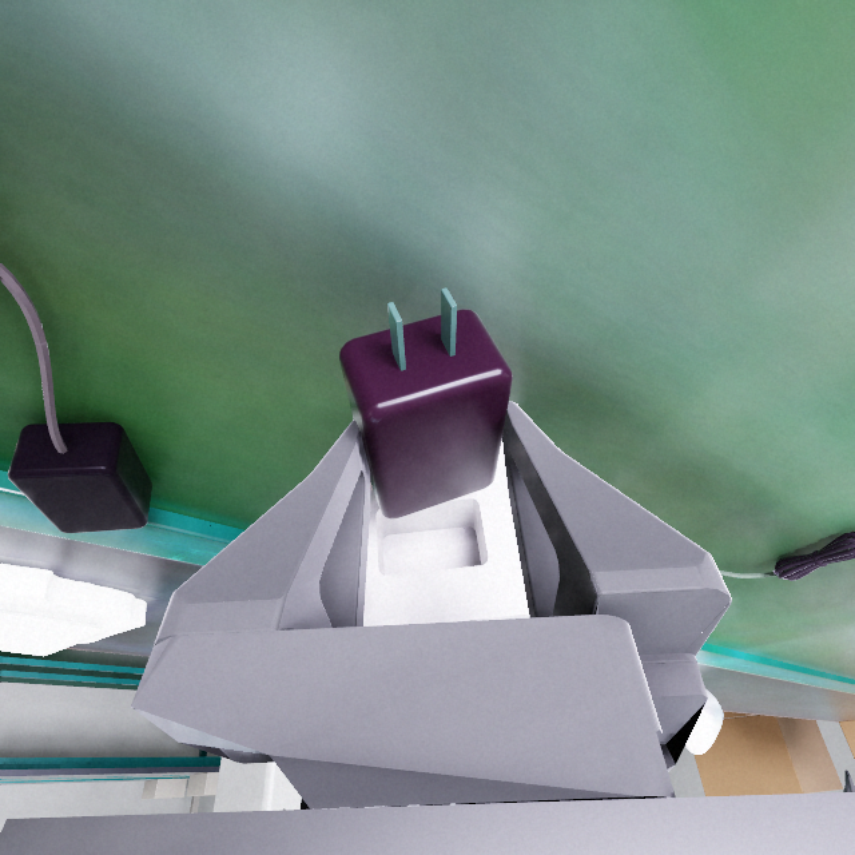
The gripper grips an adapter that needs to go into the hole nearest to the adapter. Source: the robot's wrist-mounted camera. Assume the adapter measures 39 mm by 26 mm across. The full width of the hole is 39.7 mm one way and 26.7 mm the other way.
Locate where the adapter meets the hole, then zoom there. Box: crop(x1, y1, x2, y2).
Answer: crop(210, 200, 610, 600)
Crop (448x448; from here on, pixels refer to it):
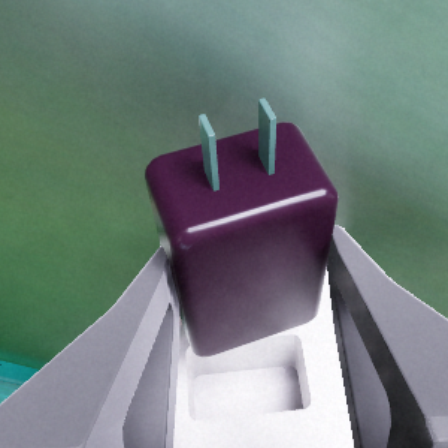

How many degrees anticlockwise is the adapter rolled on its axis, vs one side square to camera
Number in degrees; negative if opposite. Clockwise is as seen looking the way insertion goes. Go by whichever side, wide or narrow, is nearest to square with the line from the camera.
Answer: 18

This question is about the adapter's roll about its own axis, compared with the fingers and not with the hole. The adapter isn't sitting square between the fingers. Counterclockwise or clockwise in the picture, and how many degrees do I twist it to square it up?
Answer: Clockwise, 18°

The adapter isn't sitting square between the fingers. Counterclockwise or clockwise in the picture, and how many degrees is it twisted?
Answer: Counterclockwise, 18°

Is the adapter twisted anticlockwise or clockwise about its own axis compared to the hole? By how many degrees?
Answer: Anticlockwise, 14 deg

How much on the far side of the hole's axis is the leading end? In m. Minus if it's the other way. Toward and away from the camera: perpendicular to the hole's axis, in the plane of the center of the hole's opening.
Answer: 0.0105

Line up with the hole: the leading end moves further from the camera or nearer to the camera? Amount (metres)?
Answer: Nearer, 0.0105 m

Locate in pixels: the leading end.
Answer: [244, 307]

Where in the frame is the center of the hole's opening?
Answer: [246, 375]

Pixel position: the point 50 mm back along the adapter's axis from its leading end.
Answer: [240, 201]

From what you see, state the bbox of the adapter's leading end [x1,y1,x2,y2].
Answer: [176, 257, 315, 362]

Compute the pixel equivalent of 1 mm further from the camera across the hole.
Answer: 2.8

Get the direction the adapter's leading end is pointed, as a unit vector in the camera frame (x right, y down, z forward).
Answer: [0.02, 0.56, 0.83]

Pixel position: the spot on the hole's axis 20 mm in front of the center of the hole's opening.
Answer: [245, 349]

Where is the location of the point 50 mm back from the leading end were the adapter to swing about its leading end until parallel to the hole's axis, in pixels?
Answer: [238, 200]

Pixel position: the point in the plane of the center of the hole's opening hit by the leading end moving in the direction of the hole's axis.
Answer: [246, 346]
